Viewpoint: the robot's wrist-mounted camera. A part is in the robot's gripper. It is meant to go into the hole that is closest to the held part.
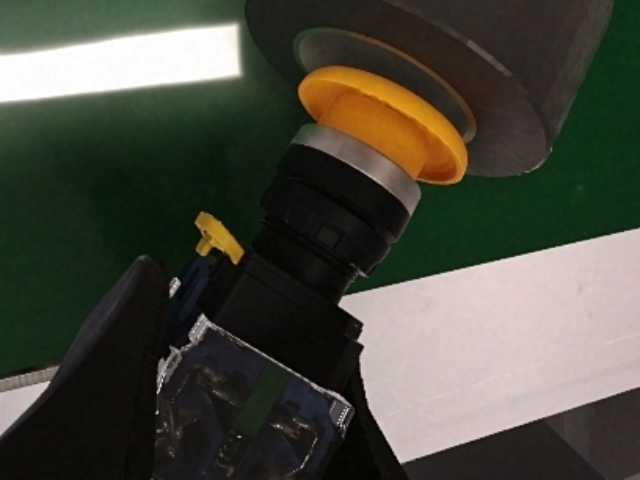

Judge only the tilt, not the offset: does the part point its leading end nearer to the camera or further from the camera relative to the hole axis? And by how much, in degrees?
Further, 1 degree

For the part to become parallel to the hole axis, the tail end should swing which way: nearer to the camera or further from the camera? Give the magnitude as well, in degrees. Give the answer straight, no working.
Further, 1 degree

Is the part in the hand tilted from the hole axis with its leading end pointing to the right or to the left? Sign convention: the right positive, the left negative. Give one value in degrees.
0

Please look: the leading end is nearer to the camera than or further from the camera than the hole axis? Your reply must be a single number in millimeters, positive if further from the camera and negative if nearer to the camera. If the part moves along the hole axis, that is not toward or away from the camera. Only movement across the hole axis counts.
2.5

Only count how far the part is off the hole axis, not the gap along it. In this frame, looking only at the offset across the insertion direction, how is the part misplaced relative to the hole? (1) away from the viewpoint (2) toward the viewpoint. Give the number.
1

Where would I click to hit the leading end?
(386, 112)

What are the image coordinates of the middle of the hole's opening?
(377, 92)

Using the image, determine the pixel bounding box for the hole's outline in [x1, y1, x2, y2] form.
[299, 33, 467, 142]

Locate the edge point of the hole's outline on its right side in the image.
(462, 137)

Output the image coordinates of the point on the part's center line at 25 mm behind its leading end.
(328, 213)

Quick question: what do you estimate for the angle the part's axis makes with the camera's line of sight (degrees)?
68 degrees

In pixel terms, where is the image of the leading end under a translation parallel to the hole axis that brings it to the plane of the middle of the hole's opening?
(391, 104)
